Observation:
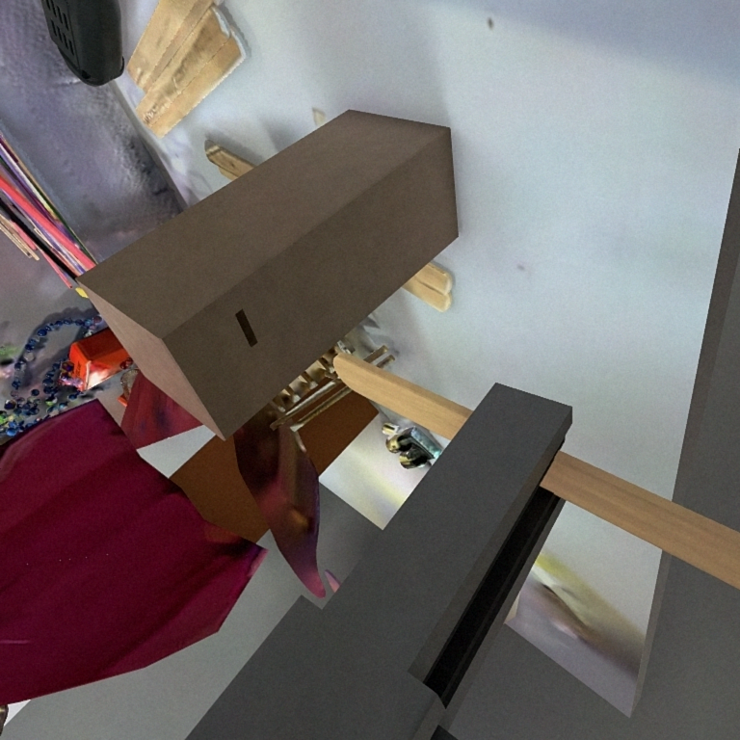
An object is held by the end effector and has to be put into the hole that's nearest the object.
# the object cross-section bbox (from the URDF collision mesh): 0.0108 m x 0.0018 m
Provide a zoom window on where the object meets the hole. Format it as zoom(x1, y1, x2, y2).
zoom(210, 220, 500, 510)
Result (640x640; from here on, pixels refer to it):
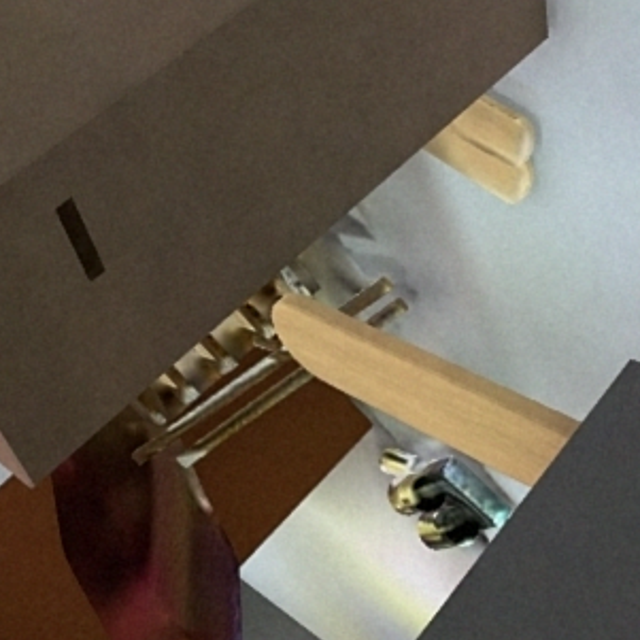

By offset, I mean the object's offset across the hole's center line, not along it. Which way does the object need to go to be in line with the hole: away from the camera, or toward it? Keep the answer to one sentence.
It needs to go toward the camera.

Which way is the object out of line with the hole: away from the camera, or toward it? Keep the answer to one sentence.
It is out of line away from the camera.

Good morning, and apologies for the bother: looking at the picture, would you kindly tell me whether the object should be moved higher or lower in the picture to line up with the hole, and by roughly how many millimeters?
Lower, by 3.0 mm

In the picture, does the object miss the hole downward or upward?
It misses upward in the picture.

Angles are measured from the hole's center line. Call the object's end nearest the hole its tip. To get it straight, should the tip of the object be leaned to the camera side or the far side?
Lean it 4.3° to the camera side.

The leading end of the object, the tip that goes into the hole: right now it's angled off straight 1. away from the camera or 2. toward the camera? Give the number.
1
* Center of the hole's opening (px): (81, 240)
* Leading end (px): (278, 322)
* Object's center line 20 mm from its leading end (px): (422, 392)
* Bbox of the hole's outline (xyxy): [54, 196, 106, 283]
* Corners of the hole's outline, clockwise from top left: (54, 209), (71, 196), (106, 270), (90, 283)
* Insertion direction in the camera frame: [-0.73, -0.40, 0.56]
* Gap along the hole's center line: 2.61 cm
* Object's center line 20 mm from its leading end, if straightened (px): (425, 405)
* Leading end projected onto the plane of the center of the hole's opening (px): (122, 234)
